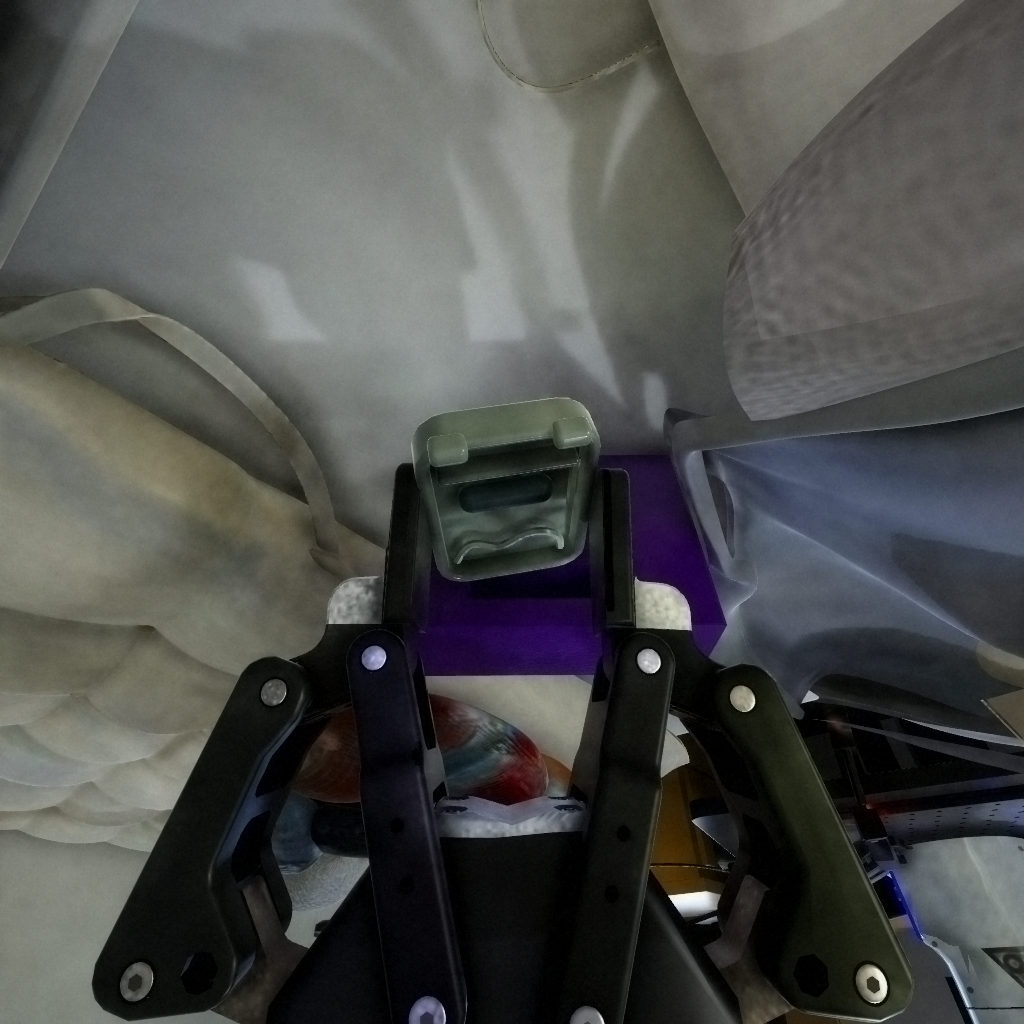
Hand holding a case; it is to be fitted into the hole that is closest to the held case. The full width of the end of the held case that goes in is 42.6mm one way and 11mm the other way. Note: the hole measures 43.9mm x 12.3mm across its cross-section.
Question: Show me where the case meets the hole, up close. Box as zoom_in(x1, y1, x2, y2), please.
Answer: zoom_in(300, 320, 650, 670)
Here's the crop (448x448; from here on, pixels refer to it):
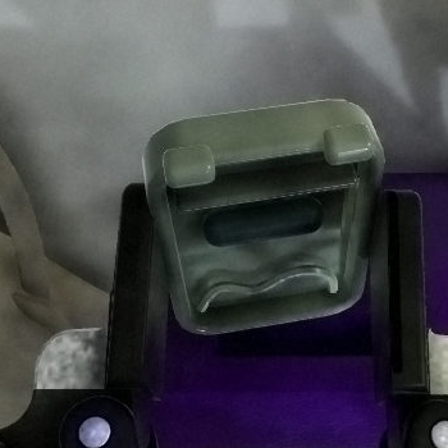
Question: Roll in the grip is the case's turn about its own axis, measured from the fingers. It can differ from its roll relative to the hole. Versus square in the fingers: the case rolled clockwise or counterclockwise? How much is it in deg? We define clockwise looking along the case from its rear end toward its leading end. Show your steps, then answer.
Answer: Across its leading end, its midline runs from (198, 319) to (339, 296)
Square in the fingers, that would run from (198, 308) to (341, 307)
So it's rolled about 11° counterclockwise
Final answer: counterclockwise, 11 degrees
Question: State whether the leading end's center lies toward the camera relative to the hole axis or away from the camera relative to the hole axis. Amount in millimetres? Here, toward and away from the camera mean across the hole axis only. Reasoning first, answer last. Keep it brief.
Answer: Leading end at (269, 307), hole at (304, 334)
Gap along the axis ≈ 8.6 mm
Pushed straight in, it lands at (269, 329)
Its miss has a component of 3.9 px away from the camera
Scale that way ≈ 3.36 px/mm
Offset = 3.9 / 3.36 = 1.2 mm
Final answer: away, 1.2 mm
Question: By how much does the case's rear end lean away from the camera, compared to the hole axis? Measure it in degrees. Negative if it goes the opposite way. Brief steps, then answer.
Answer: Leading end at (269, 307)
50 mm back along its center line: (267, 152)
If it were straight, that would be at (269, 137)
The difference has a component of 13.5 px toward the camera
At about 3.52 px/mm, that's 13.5 / 3.52 = 3.8 mm
Its rear end leans asin(3.8 / 50) = 4° that way, so its leading end points away from the camera
Final answer: -4
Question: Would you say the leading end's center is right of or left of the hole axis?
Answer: left
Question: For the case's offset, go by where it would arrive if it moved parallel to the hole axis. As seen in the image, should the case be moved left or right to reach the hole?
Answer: Right
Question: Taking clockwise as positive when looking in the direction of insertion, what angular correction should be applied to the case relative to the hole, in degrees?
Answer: 11°
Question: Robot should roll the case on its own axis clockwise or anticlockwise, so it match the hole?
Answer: clockwise
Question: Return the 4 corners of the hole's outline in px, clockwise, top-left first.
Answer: (215, 314), (391, 313), (397, 355), (212, 356)
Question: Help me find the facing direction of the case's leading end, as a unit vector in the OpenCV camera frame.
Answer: [0.01, 0.62, 0.78]
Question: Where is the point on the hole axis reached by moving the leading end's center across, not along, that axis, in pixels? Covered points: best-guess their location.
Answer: (305, 312)
